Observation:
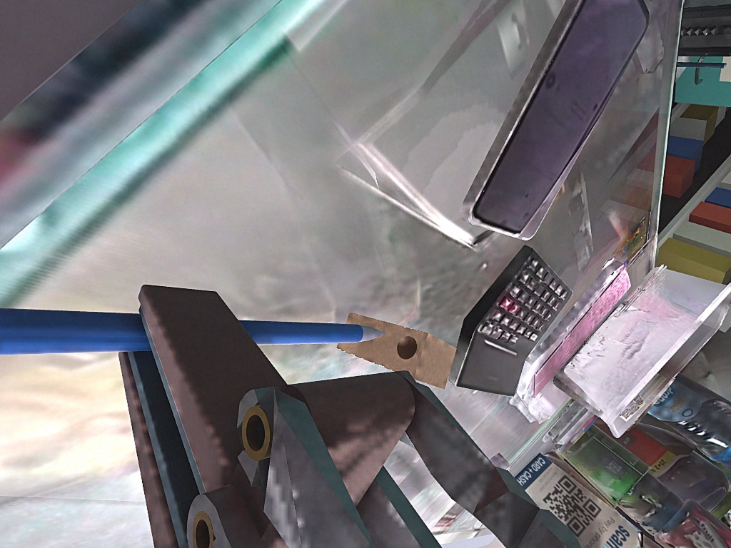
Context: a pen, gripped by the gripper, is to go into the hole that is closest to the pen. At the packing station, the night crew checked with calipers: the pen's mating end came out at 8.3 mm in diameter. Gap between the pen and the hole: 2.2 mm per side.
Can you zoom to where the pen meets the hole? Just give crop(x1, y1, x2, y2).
crop(340, 290, 440, 390)
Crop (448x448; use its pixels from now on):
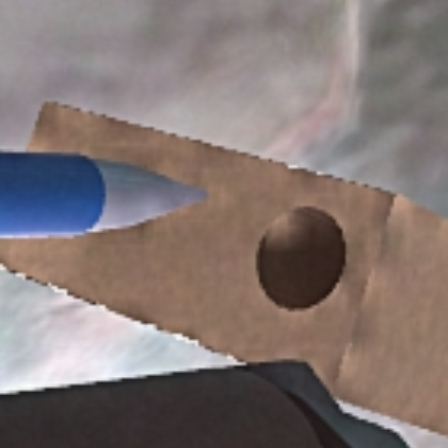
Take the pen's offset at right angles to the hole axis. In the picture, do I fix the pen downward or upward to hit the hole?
Fix it downward in the picture.
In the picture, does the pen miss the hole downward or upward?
It misses upward in the picture.
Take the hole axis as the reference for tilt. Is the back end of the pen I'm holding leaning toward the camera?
Yes.
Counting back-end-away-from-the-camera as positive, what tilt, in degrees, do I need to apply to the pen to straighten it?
4 degrees
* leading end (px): [204, 195]
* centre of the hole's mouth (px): [300, 257]
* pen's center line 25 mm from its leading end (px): [54, 194]
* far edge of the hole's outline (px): [261, 239]
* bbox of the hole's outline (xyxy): [256, 207, 346, 309]
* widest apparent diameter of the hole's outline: 106 px
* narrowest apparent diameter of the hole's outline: 87 px
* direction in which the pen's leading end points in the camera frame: [0.65, 0.13, 0.75]
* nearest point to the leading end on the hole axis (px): [202, 214]
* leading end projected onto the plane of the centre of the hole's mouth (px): [302, 239]
